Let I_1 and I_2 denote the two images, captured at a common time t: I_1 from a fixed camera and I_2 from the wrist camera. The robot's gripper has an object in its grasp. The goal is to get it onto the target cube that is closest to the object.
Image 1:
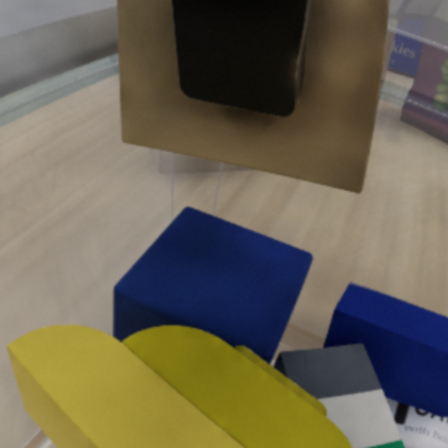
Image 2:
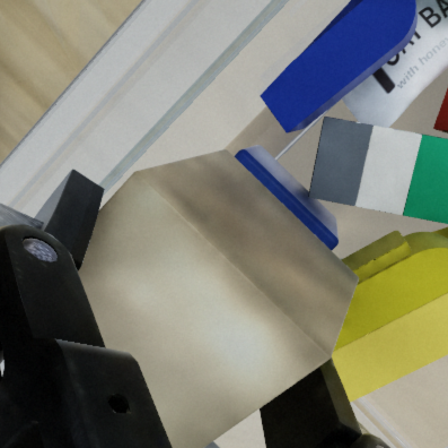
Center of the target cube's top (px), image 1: (222, 268)
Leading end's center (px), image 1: (262, 128)
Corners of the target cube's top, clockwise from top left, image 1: (186, 202), (315, 252), (271, 358), (111, 286)
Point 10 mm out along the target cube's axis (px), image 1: (228, 244)
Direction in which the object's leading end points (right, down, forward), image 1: [0.05, 0.87, 0.50]
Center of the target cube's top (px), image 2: (246, 243)
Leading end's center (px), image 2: (226, 272)
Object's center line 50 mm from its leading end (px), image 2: (150, 348)
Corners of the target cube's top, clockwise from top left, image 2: (242, 147), (340, 242), (250, 331), (155, 244)
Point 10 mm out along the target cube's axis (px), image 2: (242, 249)
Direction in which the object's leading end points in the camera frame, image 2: [0.25, -0.32, 0.91]
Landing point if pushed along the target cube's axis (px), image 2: (249, 238)
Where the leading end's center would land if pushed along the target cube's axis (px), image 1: (230, 270)

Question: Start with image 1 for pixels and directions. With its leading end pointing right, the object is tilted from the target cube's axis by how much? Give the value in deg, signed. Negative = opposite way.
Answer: 8

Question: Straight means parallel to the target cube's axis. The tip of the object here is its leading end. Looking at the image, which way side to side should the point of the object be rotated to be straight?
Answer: Left

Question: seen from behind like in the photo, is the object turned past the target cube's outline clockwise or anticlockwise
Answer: clockwise

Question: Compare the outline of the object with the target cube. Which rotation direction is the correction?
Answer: Counterclockwise

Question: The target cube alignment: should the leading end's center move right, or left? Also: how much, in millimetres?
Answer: Left, 2.4 mm

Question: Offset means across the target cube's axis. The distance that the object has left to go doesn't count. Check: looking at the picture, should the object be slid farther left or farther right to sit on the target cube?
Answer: Farther left

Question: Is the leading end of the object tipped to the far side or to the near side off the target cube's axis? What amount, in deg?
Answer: Near side, 6°

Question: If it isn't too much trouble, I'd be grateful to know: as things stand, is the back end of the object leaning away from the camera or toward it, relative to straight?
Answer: Away
